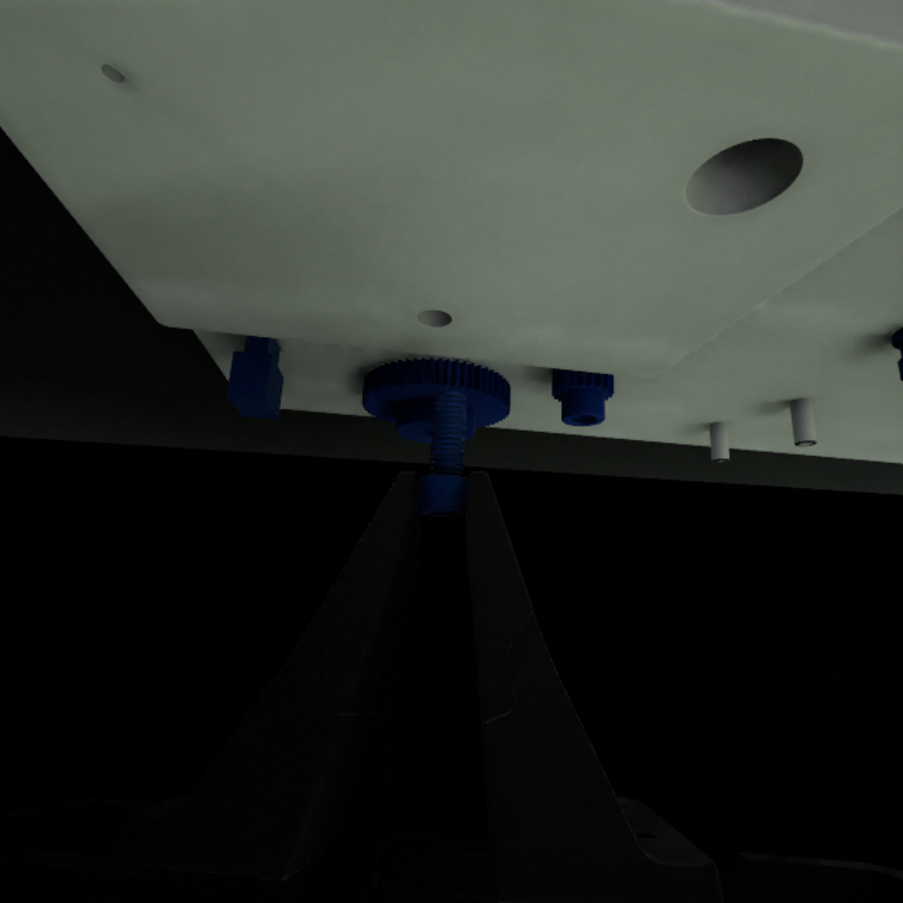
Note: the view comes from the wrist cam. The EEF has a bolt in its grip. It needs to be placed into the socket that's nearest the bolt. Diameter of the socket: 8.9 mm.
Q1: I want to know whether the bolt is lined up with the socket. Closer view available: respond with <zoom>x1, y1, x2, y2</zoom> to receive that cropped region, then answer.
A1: <zoom>310, 260, 610, 560</zoom>
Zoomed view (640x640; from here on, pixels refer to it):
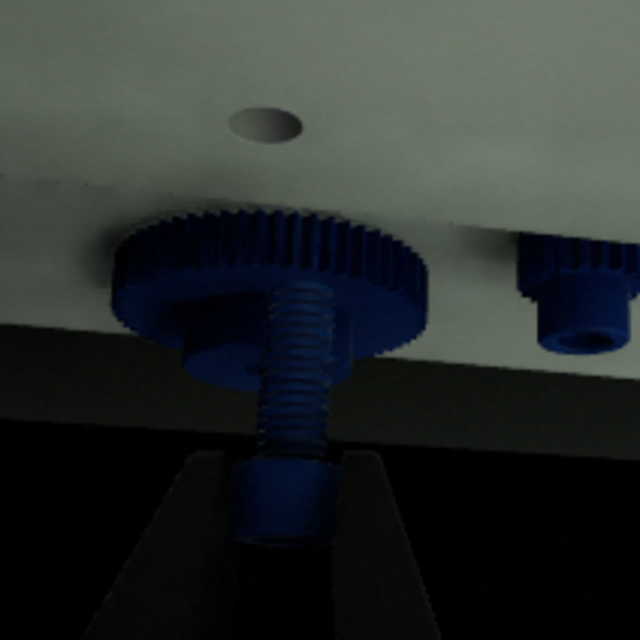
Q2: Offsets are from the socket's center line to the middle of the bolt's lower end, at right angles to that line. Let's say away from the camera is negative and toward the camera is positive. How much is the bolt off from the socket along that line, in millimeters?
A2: +4.4 mm
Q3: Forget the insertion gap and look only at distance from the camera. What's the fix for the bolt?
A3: Move it away from the camera.
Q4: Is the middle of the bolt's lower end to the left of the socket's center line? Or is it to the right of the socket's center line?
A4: right
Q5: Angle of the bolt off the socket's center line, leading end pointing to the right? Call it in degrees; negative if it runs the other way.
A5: 1
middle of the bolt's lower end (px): (300, 292)
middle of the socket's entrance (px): (265, 126)
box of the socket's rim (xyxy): [228, 108, 301, 144]
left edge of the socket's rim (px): (227, 124)
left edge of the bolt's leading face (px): (264, 290)
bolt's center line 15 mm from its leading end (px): (292, 420)
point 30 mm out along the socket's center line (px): (252, 360)
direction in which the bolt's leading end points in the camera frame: [0.05, -0.97, 0.23]
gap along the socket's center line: 22.9 mm
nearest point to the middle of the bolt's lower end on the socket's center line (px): (255, 303)
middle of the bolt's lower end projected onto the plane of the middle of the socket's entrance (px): (308, 111)
